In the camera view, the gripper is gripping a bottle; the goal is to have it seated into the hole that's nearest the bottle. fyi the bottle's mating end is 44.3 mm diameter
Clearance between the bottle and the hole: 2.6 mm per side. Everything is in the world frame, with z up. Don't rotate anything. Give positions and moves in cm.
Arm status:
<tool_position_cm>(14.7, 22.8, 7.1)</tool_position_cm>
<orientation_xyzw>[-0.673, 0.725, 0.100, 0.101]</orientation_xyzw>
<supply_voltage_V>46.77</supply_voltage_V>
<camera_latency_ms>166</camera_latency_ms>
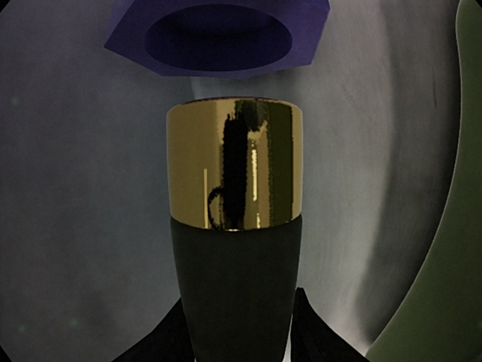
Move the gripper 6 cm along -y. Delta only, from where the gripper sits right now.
(0.0, -6.0, 0.0)
